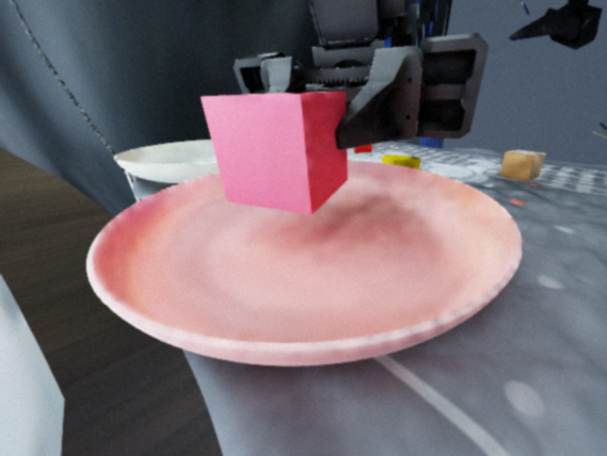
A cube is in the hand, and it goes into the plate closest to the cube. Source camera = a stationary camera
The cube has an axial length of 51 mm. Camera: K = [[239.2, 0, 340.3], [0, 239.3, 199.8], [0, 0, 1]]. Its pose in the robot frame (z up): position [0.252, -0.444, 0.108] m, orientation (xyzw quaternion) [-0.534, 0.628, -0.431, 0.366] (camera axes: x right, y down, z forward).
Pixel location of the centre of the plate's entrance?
x=319, y=193
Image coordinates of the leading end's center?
x=293, y=190
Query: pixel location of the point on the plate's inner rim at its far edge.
x=312, y=160
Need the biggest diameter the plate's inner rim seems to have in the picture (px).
424 px
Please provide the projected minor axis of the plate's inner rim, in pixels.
177 px
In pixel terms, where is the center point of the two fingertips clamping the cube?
x=297, y=141
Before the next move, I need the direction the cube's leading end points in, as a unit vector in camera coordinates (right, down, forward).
[0.03, 0.91, 0.42]
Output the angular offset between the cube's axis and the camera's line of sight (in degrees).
68.5 deg
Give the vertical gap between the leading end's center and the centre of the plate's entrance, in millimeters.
3.5 mm
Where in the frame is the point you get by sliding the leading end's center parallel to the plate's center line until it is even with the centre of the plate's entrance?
x=293, y=195
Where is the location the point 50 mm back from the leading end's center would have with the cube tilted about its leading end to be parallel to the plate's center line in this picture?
x=285, y=95
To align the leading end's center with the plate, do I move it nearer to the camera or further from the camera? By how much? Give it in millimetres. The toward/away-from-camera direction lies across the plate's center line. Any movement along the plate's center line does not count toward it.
Further, 1.9 mm
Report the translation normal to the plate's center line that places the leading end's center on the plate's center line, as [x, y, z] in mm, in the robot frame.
[1.7, -15.2, 0.0]
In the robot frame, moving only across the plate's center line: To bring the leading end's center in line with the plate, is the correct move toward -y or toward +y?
-y
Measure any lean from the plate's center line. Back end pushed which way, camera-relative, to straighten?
Away from the camera.
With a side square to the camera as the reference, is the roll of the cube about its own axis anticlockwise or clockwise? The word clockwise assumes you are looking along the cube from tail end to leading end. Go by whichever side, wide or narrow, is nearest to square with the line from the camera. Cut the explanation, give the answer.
Clockwise
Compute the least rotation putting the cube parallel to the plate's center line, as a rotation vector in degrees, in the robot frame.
[2, 3, 0]
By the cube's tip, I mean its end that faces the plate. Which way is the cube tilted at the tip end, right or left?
Right
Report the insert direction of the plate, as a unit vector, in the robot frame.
[0.00, 0.00, -1.00]
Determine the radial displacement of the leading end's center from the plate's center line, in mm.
15.3 mm
